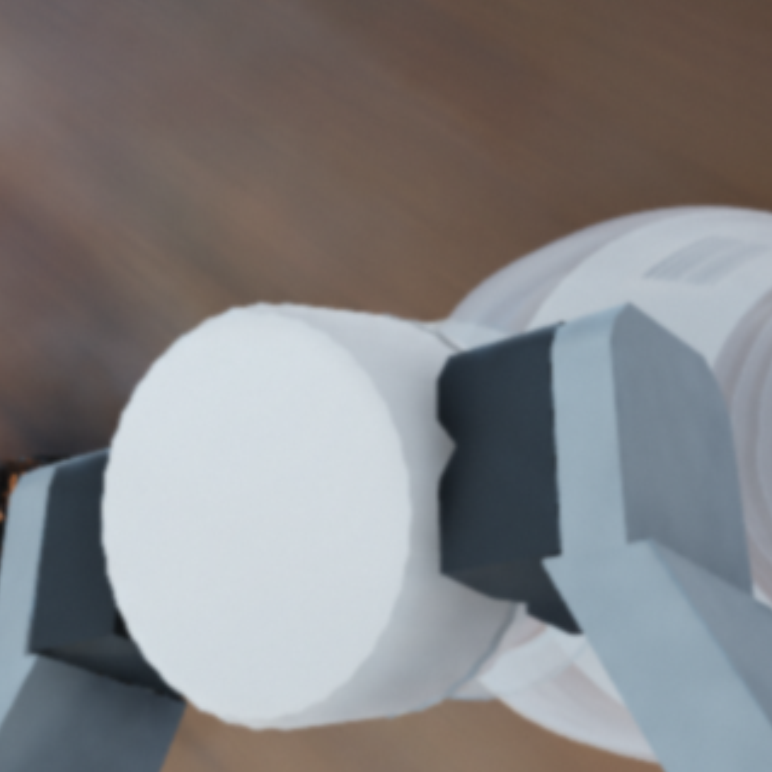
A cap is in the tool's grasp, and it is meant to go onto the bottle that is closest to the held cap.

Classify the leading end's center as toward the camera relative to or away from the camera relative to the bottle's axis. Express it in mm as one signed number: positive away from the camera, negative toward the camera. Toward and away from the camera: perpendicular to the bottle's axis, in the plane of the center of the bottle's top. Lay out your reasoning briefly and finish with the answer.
Leading end at [381, 509], bottle at [448, 505]
Gap along the axis ≈ 14.3 mm
Pushed straight on, it lands at [471, 499]
Its miss has a component of 23.5 px toward the camera
Scale that way ≈ 9.58 px/mm
Offset = 23.5 / 9.58 = 2.5 mm
Answer: -2.5

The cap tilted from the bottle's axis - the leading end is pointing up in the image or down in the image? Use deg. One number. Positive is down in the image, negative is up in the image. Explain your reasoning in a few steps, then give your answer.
Leading end at [381, 509]
10 mm back along its center line: [309, 509]
If it were straight, that would be at [309, 517]
The difference has a component of 7.8 px up in the image
At about 13.4 px/mm, that's 7.8 / 13.4 = 0.6 mm
Its back end leans asin(0.6 / 10) = 3° that way, so its leading end points down in the image
Answer: 3
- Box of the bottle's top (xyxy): [301, 322, 618, 697]
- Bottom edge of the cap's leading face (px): [400, 712]
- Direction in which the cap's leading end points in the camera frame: [0.61, 0.20, 0.77]
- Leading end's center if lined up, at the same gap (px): [358, 516]
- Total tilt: 3°
